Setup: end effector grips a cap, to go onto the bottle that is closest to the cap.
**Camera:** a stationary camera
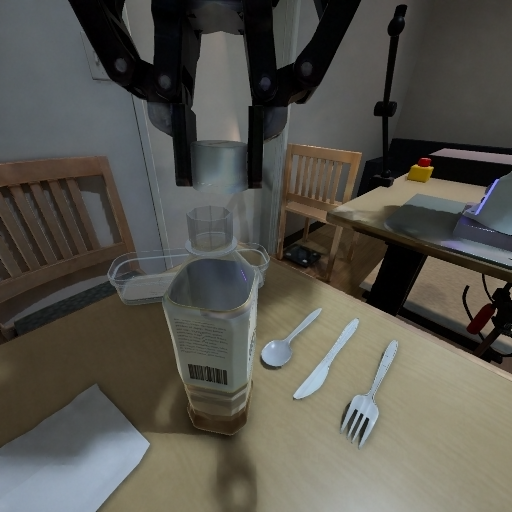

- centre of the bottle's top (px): (209, 212)
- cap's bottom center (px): (221, 185)
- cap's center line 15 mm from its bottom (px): (220, 156)
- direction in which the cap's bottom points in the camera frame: [-0.04, 0.85, 0.53]
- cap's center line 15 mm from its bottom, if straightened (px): (220, 156)

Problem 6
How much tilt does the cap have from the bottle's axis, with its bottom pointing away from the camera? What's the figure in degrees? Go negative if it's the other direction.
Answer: 1

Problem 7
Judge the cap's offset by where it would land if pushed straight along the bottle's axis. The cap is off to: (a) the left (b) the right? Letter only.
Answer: b

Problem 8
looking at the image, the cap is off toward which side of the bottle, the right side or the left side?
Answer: the right side
